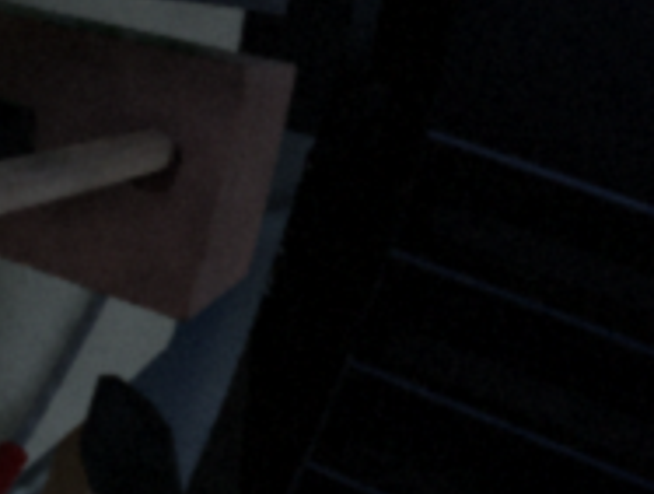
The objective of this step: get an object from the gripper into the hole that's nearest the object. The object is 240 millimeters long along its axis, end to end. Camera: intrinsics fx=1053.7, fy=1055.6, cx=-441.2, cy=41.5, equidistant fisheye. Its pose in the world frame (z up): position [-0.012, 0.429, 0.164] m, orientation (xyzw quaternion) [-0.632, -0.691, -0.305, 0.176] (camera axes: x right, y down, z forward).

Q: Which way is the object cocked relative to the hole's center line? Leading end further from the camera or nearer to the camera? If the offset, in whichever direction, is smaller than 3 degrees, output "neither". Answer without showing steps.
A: nearer
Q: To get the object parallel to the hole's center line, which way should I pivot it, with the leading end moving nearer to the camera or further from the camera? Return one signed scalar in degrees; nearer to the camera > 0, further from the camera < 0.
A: -5
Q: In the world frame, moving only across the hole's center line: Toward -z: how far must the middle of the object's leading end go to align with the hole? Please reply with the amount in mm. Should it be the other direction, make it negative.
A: 1.2
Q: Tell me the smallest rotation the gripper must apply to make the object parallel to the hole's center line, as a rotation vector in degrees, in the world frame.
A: [-5, 0, -3]
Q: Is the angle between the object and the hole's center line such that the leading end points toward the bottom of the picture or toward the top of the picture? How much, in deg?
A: 0 degrees
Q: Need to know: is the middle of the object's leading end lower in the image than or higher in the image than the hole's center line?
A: higher
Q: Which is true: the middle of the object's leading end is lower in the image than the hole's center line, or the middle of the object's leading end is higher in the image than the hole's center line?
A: higher
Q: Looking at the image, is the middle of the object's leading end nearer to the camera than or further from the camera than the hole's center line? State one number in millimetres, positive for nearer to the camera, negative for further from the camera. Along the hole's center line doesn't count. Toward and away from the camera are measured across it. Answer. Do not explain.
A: 2.9
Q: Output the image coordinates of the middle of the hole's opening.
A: (153, 163)
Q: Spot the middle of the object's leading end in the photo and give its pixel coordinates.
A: (155, 149)
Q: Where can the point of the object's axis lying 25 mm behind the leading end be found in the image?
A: (107, 161)
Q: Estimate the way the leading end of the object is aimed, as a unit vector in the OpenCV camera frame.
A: [0.82, -0.01, 0.57]
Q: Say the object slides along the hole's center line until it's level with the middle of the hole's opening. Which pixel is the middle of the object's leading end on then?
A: (161, 147)
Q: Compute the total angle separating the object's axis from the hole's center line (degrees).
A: 5
